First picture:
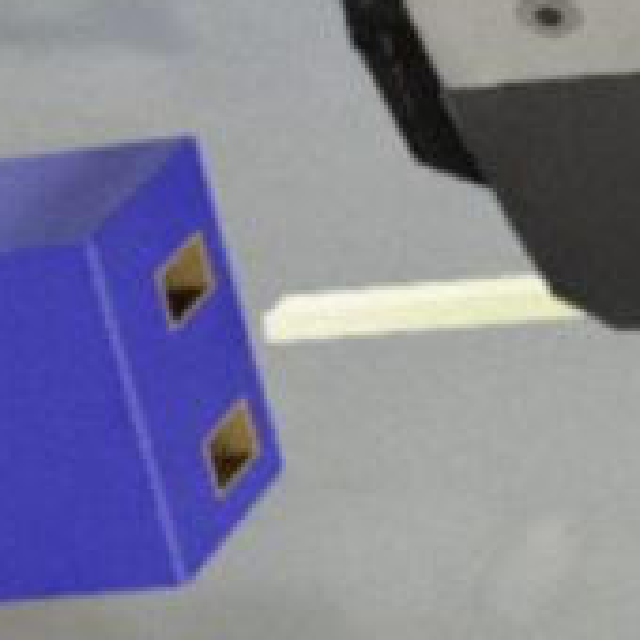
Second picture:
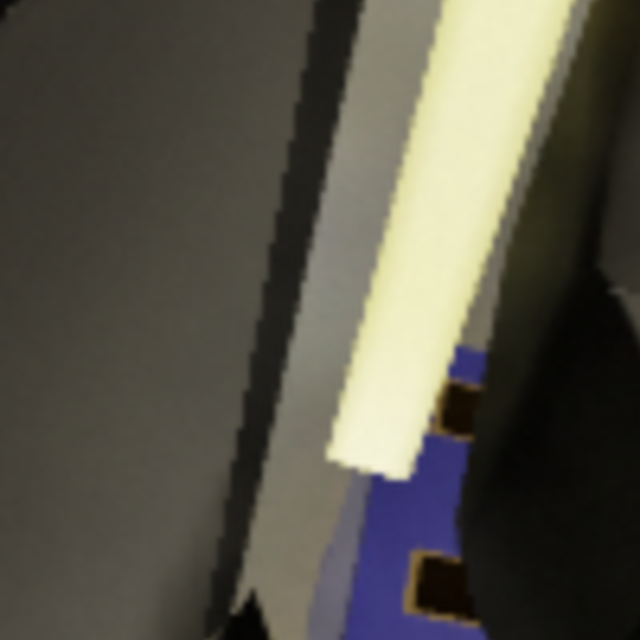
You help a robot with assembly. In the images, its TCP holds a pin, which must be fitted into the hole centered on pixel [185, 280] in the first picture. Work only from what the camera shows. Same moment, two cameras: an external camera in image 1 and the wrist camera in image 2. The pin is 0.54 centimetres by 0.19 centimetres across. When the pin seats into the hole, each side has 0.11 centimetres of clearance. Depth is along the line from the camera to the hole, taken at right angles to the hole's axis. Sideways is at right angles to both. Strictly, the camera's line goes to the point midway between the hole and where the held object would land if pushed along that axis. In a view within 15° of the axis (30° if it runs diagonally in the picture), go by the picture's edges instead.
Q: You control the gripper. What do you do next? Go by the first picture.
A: Twist the pin 5° counterclockwise, as seen from its rear end. Shift the pin 3.6 mm up in the image and 10.3 mm towards the camera. Then slide it straight in.
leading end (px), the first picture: [278, 318]
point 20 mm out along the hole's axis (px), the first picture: [434, 252]
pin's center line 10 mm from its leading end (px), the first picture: [400, 308]
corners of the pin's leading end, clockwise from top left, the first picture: [262, 317], [288, 295], [293, 319], [267, 341]
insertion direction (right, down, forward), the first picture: [-0.85, 0.07, 0.52]
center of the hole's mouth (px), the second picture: [473, 592]
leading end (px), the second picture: [370, 457]
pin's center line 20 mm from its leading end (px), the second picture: [427, 272]
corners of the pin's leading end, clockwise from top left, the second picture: [334, 434], [412, 457], [406, 481], [327, 457]
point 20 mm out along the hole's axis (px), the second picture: [554, 442]
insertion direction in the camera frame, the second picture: [-0.13, 0.63, 0.76]
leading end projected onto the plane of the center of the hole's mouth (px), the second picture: [364, 475]
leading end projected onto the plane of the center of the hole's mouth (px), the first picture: [248, 322]
